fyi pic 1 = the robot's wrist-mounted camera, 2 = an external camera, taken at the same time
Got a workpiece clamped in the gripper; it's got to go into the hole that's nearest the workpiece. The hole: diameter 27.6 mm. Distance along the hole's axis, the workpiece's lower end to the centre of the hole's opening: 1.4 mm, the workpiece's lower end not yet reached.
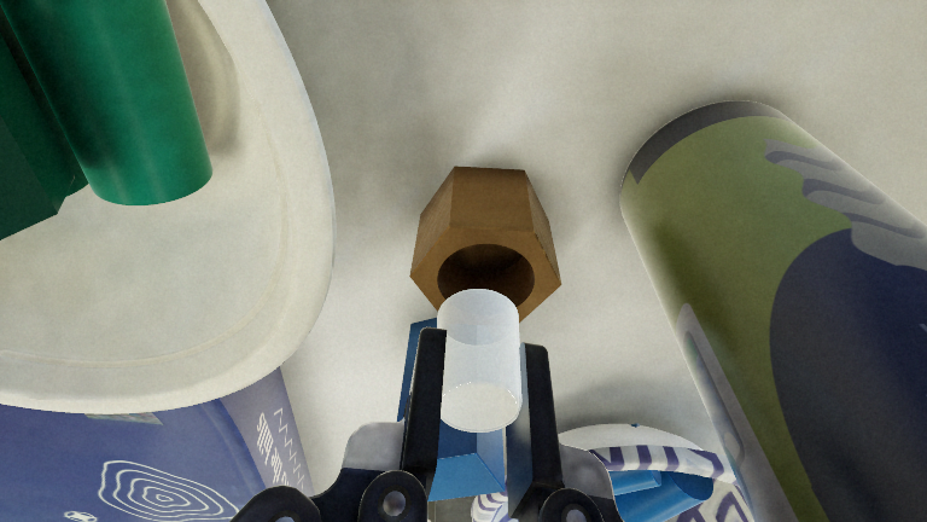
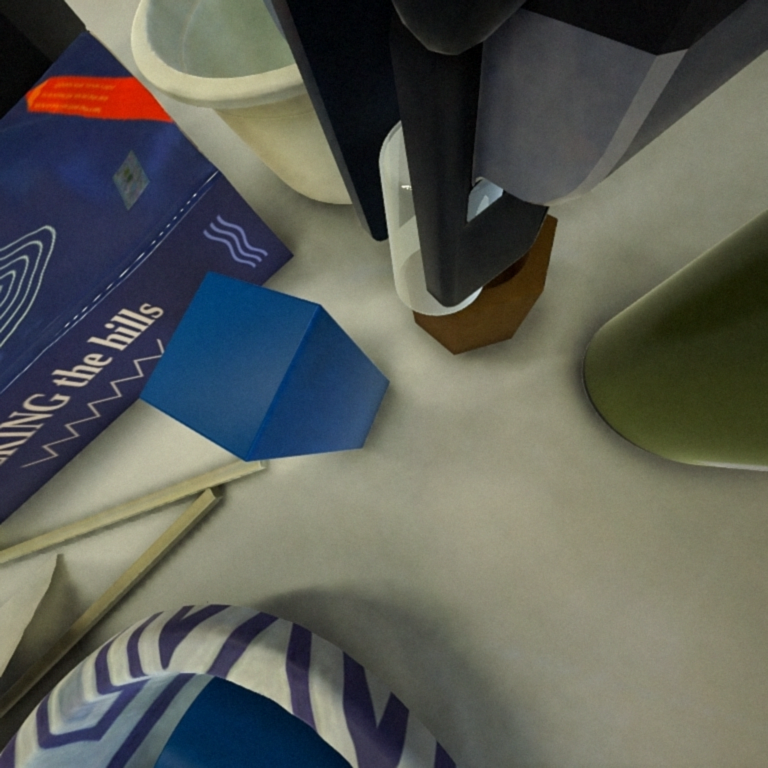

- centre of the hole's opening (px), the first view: (485, 281)
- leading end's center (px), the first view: (477, 319)
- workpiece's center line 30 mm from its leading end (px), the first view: (478, 404)
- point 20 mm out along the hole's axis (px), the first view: (486, 336)
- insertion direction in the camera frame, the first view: [0.03, -0.65, 0.76]
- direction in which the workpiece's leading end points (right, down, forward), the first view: [0.02, -0.60, 0.80]
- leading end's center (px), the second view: (438, 277)
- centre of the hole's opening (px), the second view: (477, 247)
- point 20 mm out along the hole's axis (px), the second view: (490, 173)
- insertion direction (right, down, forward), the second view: [0.23, 0.23, 0.95]
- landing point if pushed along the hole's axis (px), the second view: (438, 280)
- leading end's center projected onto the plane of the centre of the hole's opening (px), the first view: (477, 315)

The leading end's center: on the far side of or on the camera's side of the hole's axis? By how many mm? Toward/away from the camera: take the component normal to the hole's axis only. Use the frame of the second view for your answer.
camera's side, 10 mm

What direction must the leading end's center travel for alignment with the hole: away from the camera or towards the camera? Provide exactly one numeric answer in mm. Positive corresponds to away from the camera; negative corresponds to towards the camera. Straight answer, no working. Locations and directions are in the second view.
10

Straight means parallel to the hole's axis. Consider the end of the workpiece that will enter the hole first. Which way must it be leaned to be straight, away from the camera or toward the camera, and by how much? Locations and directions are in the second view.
Away from the camera, 2.7°

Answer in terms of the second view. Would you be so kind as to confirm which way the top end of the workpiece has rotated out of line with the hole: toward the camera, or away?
Away

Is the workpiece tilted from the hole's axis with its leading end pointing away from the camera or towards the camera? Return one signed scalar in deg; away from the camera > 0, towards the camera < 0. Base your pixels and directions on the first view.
3.6

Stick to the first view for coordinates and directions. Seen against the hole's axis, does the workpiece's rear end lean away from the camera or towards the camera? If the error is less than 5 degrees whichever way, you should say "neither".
neither
